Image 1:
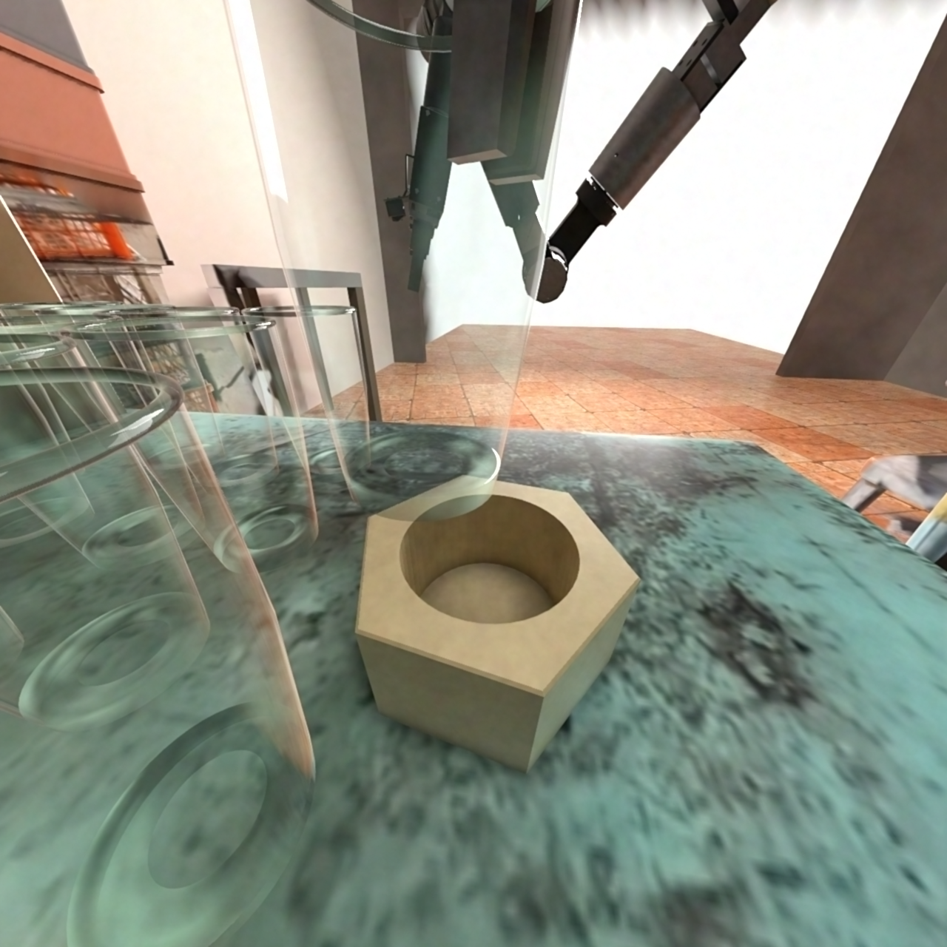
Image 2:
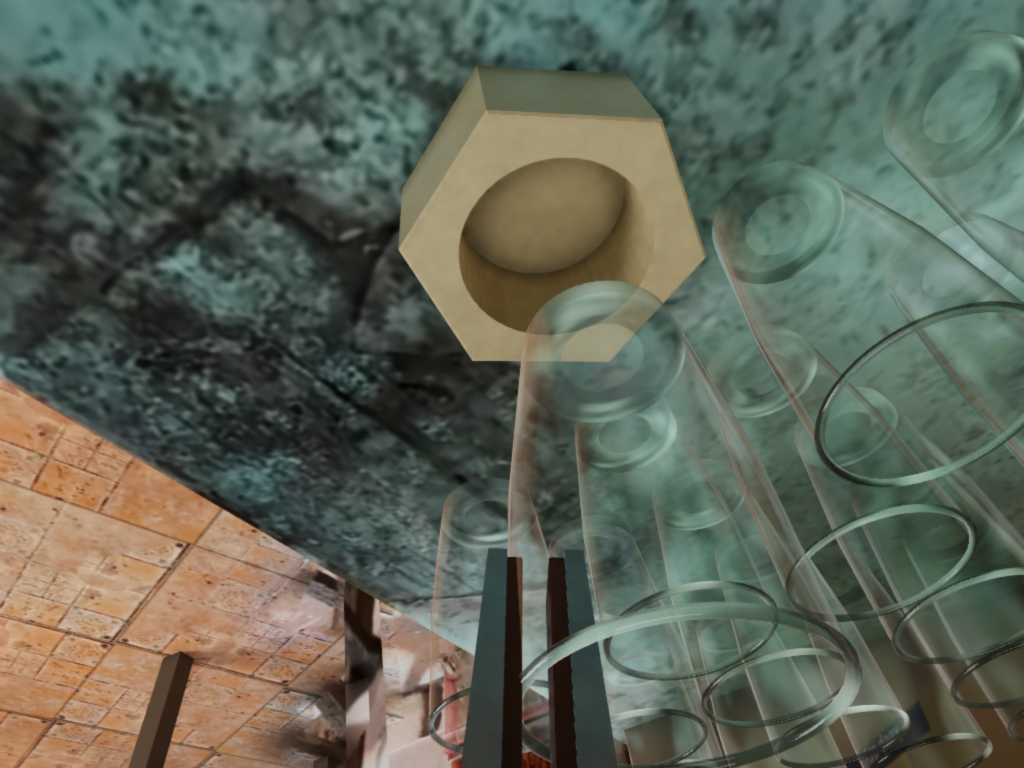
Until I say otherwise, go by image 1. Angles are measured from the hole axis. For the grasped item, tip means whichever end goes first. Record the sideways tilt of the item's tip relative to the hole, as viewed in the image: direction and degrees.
Left, 2.3°
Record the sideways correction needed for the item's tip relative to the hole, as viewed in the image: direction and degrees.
Right, 2.3°
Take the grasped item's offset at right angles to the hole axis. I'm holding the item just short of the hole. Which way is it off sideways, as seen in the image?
Left.
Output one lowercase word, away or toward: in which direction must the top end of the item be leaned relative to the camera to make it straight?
toward
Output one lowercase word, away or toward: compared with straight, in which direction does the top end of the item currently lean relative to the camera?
away
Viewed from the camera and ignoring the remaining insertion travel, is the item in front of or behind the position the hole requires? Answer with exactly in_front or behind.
behind
